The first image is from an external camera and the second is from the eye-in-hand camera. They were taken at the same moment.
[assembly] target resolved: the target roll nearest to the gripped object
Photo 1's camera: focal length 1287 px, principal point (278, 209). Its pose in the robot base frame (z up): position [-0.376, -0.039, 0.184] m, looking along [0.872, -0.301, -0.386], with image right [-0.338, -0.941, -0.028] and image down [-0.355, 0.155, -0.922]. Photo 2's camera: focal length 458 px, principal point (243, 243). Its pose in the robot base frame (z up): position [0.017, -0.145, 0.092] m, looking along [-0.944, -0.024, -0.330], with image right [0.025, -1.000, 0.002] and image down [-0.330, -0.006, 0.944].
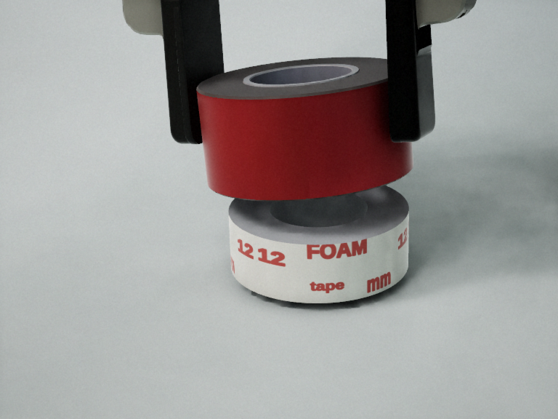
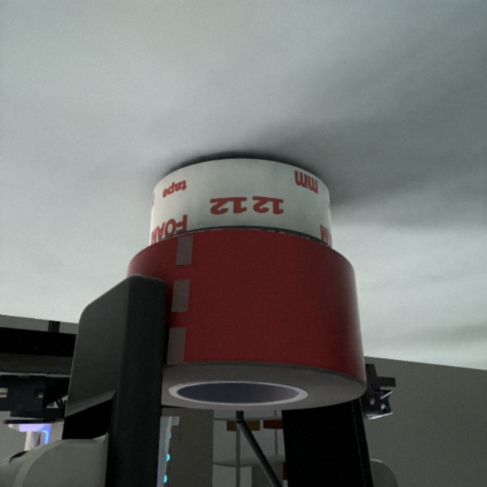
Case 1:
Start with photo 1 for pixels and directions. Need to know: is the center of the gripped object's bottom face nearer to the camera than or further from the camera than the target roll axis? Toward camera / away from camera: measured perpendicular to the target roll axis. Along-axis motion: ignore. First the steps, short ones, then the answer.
Photo 1: leading end at (309, 173), target roll at (318, 207)
Photo 2: leading end at (240, 281), target roll at (241, 258)
Let g be the gap along the axis, d the offset away from photo 1's camera, and s the offset to the right in photo 1
s ≈ -2.2 mm
In photo 1 it looks 8.8 mm out along the axis: 0.92 g + 0.39 d = 8.8
In photo 2 it looks 5.5 mm out along the axis: 0.95 g - 0.28 d + 0.11 s = 5.5
Solving: g = 7.5 mm, d = 4.9 mm
So: Further
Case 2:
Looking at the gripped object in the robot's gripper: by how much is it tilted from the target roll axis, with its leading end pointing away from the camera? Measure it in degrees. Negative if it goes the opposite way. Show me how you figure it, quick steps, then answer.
If it were straight, the gripped object would be seen about 69° from end-on
It's seen about 76° from end-on
Its back end leans 76 - 69 = 7° further from the camera, so its leading end points nearer to the camera
So: -7
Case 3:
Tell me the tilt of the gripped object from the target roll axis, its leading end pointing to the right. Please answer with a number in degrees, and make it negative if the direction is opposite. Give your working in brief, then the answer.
Leading end at (309, 173)
20 mm back along its center line: (302, 96)
If it were straight, that would be at (307, 98)
The difference has a component of 5.8 px to the left
At about 3.99 px/mm, that's 5.8 / 3.99 = 1.5 mm
Its back end leans asin(1.5 / 20) = 4° that way, so its leading end points to the right
So: 4
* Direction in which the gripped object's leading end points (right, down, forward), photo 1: [0.10, 0.96, 0.26]
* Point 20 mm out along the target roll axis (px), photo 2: (241, 338)
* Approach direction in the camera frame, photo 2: [0.00, -0.94, 0.33]
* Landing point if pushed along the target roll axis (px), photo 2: (240, 252)
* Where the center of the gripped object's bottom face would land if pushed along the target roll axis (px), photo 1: (310, 200)
